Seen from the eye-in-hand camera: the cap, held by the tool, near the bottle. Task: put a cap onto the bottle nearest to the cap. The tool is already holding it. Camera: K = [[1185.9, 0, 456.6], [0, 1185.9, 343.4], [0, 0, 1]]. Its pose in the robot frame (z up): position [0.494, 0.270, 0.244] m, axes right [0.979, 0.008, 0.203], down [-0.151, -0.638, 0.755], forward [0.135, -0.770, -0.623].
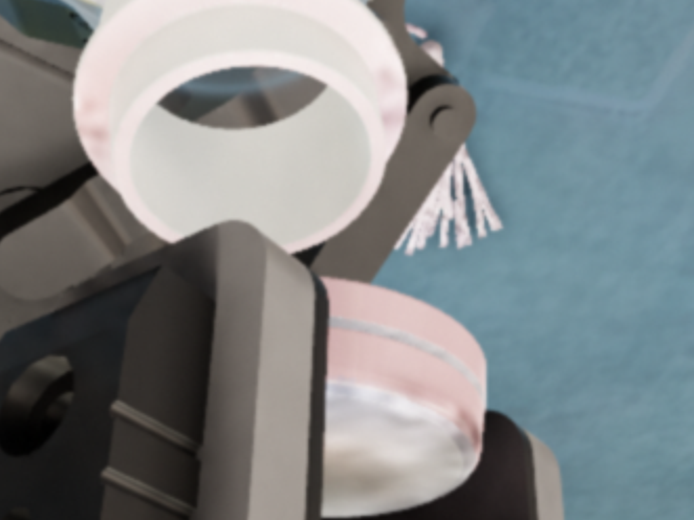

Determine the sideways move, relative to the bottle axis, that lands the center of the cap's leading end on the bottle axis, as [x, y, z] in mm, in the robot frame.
[-2.6, 3.7, 0.0]
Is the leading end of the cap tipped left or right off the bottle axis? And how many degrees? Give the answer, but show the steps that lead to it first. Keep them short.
Leading end at (315, 365)
10 mm back along its center line: (306, 477)
If it were straight, that would be at (332, 464)
The difference has a component of 27.6 px left
At about 12.91 px/mm, that's 27.6 / 12.91 = 2.1 mm
Its rear end leans asin(2.1 / 10) = 12° that way, so its leading end points right
So: Right, 12°
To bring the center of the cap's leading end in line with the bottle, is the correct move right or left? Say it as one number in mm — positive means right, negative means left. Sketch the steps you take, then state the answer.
Leading end at (315, 365), bottle at (253, 165)
Gap along the axis ≈ 21.3 mm
Pushed straight on, it lands at (286, 192)
Its miss has a component of 28.8 px right
Scale that way ≈ 10.9 px/mm
Offset = 28.8 / 10.9 = 2.6 mm
So: -2.6
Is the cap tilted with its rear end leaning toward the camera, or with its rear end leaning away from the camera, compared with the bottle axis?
Away
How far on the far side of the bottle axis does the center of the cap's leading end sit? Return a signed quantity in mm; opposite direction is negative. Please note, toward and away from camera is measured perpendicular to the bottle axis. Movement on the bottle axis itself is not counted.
3.8
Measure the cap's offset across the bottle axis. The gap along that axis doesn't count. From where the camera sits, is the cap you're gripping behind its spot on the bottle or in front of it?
Behind
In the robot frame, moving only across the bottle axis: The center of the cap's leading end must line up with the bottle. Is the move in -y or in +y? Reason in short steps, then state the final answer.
Move right ≈ -2.6 mm, along [1.00, 0.00, 0.00]
Move away from the camera ≈ -3.8 mm, along [0.00, -1.00, 0.00]
y: -2.6 × 0.0 + -3.8 × -1.0 = 3.8 mm
So: +y
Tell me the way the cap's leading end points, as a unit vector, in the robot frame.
[0.21, 0.18, -0.96]
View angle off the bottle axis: 41°
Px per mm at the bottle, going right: 11.1
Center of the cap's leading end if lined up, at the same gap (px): (278, 341)
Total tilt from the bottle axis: 16°
